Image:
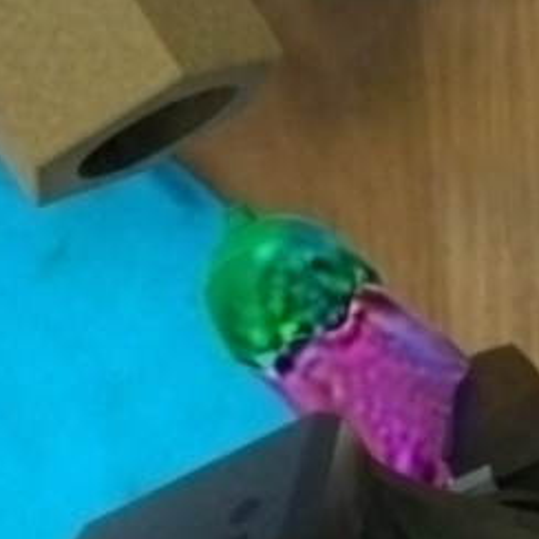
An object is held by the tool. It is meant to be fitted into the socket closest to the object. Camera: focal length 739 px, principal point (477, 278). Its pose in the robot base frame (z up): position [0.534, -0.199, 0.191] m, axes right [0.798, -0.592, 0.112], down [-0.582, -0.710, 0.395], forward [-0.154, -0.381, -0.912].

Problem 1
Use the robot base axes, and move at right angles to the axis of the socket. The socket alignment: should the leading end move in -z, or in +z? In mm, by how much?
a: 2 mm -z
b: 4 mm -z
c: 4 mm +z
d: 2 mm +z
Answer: b

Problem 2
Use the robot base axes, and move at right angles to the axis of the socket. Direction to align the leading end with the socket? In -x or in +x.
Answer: -x

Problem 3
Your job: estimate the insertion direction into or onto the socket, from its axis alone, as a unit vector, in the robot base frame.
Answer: [0.09, 0.96, -0.25]

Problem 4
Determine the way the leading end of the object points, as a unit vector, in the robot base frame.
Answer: [0.10, 0.97, -0.24]

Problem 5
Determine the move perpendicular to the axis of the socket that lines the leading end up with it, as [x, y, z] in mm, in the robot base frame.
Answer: [-4.2, -0.6, -3.9]

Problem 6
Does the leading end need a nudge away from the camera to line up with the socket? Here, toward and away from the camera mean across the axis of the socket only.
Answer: yes

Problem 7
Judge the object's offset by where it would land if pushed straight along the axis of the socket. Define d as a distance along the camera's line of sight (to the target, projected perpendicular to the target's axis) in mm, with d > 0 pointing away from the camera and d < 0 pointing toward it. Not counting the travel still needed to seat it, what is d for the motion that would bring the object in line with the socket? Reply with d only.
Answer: 5

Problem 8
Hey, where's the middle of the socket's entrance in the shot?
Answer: (161, 132)

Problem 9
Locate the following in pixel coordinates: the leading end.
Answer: (230, 207)

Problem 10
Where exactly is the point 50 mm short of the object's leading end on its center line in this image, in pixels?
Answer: (394, 449)

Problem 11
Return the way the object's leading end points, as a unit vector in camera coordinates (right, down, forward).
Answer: [-0.52, -0.84, -0.16]

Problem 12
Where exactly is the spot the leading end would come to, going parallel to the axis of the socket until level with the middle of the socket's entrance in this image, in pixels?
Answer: (171, 118)
